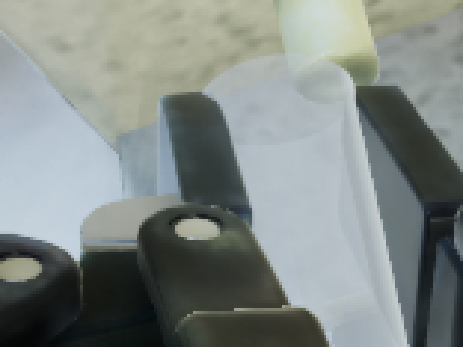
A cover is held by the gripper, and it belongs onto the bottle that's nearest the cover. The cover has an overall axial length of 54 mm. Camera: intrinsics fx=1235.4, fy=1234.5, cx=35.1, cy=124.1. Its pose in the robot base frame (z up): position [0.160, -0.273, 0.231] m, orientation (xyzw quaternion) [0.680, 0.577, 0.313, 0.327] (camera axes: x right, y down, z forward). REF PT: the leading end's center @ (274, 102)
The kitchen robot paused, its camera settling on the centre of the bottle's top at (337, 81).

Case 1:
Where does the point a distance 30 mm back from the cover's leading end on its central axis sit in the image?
(310, 300)
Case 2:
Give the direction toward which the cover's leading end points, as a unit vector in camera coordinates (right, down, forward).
[-0.03, -0.82, 0.58]
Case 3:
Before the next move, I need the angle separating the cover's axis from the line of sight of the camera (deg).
55 deg
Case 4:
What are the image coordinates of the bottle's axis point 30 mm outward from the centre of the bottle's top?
(383, 270)
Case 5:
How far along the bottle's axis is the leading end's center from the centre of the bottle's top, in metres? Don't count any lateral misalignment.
0.0044 m
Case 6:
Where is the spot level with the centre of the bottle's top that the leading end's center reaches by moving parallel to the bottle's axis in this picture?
(269, 76)
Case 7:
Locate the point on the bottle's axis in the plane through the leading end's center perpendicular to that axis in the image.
(343, 106)
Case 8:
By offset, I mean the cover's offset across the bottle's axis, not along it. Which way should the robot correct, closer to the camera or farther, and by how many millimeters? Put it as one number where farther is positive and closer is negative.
+4.4 mm
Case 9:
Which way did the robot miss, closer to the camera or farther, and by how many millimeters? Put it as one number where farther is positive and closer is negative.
-4.4 mm
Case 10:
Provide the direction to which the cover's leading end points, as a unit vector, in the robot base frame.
[-0.01, 0.02, -1.00]
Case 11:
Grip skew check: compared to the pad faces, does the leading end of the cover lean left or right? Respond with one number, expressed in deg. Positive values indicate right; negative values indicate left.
-1
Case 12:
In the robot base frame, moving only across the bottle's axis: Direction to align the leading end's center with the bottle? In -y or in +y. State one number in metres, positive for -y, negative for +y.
-0.0094
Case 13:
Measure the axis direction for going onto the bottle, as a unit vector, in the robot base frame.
[0.00, 0.00, -1.00]
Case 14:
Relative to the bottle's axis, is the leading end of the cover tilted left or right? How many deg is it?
right, 1 deg
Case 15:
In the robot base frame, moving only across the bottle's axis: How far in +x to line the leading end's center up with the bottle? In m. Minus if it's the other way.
0.0029
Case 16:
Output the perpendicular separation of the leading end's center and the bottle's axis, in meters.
0.0098 m
